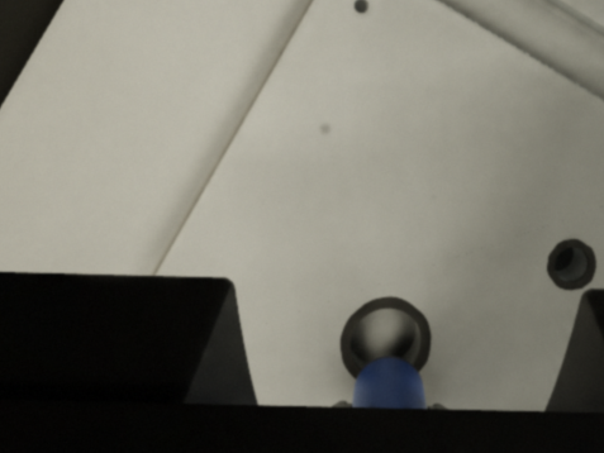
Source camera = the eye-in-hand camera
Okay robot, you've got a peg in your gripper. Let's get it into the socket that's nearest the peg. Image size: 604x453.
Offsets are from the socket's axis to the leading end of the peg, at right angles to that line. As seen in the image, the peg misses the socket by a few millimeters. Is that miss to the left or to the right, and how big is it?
To the left, 2.9 mm
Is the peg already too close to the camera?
No
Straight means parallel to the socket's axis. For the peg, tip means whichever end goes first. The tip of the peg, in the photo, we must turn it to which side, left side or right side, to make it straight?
left
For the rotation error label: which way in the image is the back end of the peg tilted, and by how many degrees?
Left, 6°
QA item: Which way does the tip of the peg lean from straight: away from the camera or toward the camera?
The tip leans 9° away from the camera.
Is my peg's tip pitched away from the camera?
Yes.
